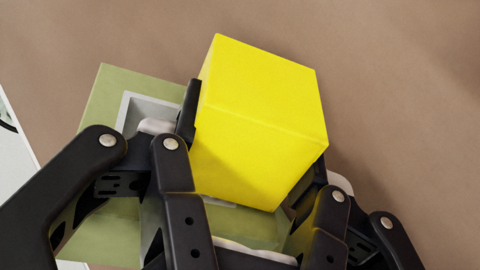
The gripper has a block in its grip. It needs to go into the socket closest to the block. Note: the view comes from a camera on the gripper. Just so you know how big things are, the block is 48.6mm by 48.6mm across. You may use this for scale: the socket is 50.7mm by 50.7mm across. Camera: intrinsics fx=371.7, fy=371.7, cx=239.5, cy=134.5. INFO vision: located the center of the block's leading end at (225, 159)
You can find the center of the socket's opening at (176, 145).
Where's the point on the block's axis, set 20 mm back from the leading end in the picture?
(241, 131)
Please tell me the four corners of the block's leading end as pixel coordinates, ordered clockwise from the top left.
(184, 110), (270, 138), (272, 214), (167, 186)
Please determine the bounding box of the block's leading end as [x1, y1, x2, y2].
[167, 110, 272, 214]
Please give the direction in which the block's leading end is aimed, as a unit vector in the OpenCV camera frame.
[-0.38, 0.66, 0.65]
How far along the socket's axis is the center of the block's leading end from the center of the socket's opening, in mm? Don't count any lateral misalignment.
1.8 mm
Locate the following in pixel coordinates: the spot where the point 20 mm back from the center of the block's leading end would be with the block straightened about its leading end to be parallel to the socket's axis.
(242, 131)
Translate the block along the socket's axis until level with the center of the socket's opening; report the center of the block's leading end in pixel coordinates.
(224, 161)
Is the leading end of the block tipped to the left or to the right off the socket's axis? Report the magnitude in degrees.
1° right
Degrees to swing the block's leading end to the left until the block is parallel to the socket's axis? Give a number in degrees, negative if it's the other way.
+1
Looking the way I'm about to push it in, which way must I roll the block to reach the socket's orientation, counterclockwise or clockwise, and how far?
Counterclockwise, 6°.
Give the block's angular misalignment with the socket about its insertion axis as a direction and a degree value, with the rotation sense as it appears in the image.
clockwise 6 deg
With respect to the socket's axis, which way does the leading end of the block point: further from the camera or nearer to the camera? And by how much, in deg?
1° further
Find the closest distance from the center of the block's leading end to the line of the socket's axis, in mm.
24.1
